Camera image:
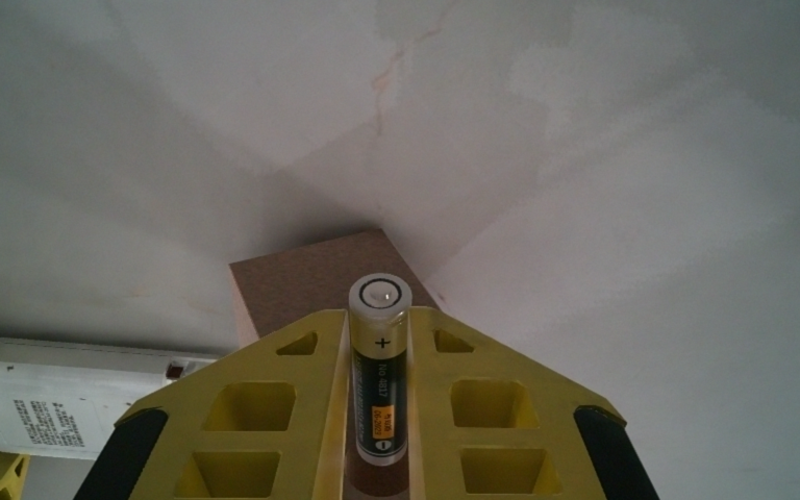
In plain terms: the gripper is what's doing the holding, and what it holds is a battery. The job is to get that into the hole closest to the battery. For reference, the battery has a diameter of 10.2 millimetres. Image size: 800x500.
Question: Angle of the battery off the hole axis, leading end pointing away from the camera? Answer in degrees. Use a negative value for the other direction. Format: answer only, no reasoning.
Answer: 4
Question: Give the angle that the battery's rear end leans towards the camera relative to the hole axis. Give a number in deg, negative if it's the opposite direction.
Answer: 4
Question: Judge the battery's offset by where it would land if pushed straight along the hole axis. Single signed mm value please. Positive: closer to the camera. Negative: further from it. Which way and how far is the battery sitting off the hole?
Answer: 2.0
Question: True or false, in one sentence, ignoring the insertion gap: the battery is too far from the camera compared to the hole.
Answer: False, it is not too far from the camera.
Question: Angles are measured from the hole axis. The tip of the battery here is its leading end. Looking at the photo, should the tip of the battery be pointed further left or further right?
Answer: It should be pointed further left.
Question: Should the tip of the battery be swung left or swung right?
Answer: It should be swung left.
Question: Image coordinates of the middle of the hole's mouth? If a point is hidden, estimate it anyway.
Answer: (381, 463)
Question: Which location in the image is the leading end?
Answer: (382, 445)
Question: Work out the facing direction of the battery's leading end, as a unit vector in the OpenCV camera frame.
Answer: [-0.01, 0.75, 0.66]
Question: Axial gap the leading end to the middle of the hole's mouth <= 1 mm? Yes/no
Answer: No
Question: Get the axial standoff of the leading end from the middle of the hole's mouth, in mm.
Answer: 8.9 mm
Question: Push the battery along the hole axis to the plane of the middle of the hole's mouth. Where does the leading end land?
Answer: (381, 471)
